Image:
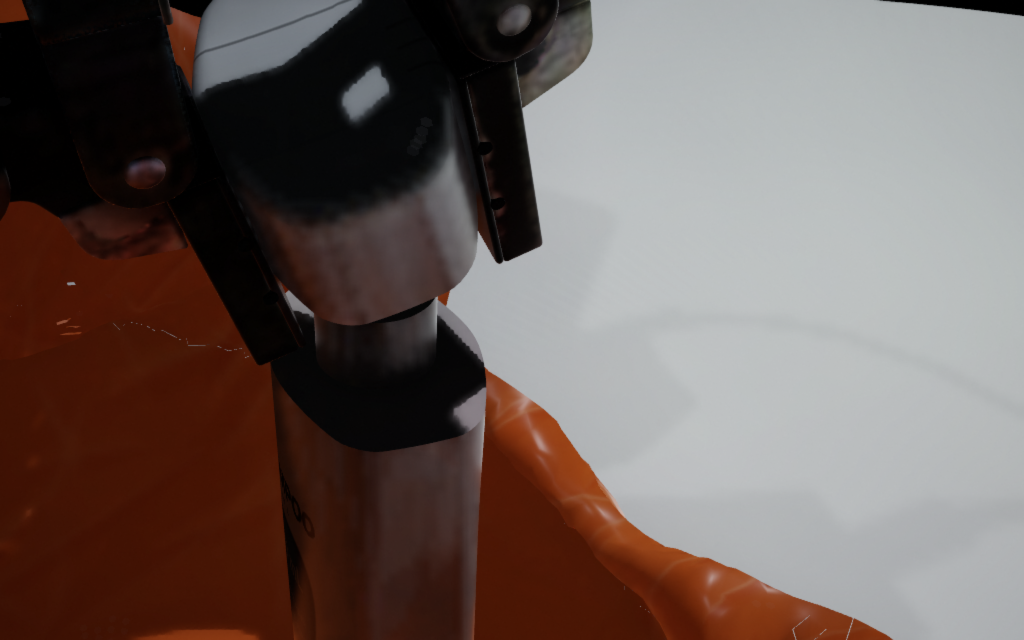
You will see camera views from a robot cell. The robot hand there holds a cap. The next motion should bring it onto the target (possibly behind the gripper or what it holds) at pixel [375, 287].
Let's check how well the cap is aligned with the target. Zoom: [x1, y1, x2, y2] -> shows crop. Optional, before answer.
[60, 0, 580, 520]
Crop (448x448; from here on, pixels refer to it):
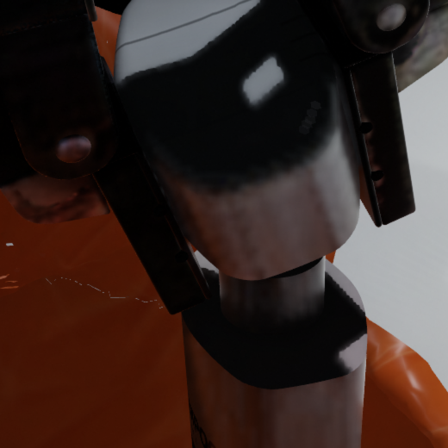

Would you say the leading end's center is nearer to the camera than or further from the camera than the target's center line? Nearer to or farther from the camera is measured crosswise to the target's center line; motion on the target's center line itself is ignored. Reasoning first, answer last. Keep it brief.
Leading end at [254, 160], target at [271, 247]
Gap along the axis ≈ 18.1 mm
Pushed straight on, it lands at [255, 257]
Its miss has a component of 10.2 px nearer to the camera
Scale that way ≈ 3.22 px/mm
Offset = 10.2 / 3.22 = 3.2 mm
Answer: nearer

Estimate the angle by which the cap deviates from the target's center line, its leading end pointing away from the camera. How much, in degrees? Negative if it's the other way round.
21
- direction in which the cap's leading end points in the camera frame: [0.12, 0.56, 0.82]
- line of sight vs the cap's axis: 43 degrees
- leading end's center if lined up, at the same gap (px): [270, 151]
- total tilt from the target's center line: 24 degrees
